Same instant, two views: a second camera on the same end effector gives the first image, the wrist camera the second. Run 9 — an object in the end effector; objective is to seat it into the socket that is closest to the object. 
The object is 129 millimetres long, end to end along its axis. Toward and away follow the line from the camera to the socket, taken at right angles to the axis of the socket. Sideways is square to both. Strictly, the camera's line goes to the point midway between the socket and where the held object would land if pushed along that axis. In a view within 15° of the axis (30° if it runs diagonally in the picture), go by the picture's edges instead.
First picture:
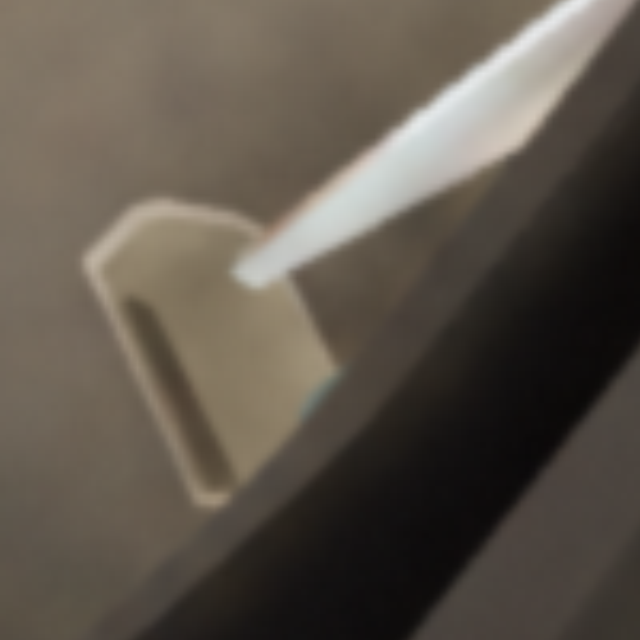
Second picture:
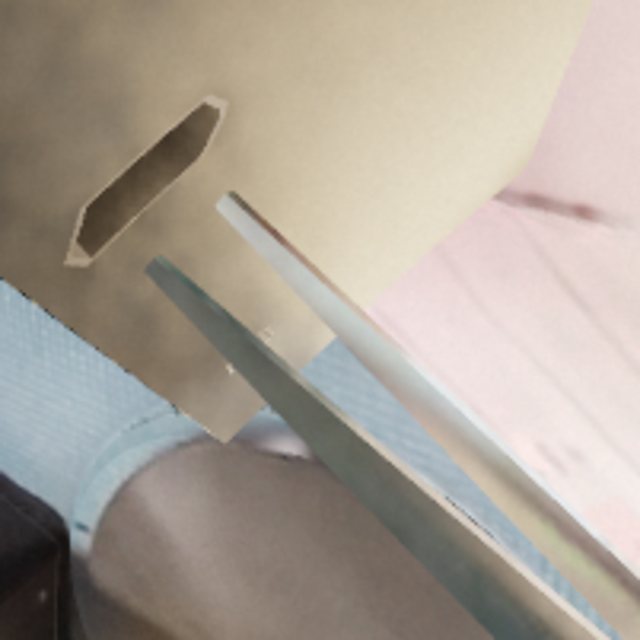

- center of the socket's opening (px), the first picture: (232,364)
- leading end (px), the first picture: (279,343)
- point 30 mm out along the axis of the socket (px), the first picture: (493,226)
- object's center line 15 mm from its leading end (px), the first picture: (414,255)
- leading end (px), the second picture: (185,228)
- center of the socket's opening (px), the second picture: (144,181)
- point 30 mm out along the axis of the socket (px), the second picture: (406,452)
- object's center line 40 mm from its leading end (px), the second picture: (558,582)
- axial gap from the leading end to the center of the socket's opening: 5 mm
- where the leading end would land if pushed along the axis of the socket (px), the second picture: (143,184)
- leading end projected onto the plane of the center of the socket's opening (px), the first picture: (239,364)

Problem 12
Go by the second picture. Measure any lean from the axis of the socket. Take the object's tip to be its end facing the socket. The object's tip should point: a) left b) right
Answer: b

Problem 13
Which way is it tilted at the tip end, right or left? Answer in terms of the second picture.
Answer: left

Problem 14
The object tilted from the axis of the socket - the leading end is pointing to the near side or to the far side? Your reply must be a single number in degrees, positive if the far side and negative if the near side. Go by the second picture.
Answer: -3

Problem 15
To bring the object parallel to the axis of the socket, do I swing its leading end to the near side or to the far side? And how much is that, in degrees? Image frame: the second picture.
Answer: far side, 3°
